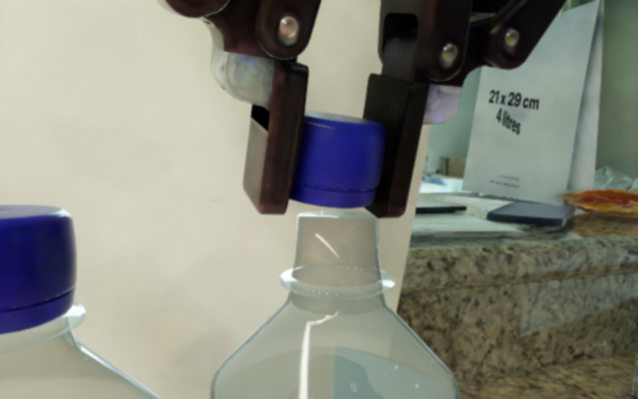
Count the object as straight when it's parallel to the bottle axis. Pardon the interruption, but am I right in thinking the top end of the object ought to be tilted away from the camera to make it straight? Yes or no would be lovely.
Yes
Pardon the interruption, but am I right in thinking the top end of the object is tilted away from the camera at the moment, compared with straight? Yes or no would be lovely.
No
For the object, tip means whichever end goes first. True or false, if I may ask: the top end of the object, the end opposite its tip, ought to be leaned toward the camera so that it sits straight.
False
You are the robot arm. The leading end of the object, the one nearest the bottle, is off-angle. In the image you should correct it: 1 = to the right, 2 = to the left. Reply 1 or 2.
1
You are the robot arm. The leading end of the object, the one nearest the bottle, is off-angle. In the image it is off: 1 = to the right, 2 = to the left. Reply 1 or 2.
2
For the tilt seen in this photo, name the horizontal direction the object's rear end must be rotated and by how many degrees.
Left, 7°
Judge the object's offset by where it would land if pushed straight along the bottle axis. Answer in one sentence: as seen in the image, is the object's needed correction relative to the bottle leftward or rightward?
Its needed correction is rightward.
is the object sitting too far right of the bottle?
no
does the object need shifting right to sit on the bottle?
yes
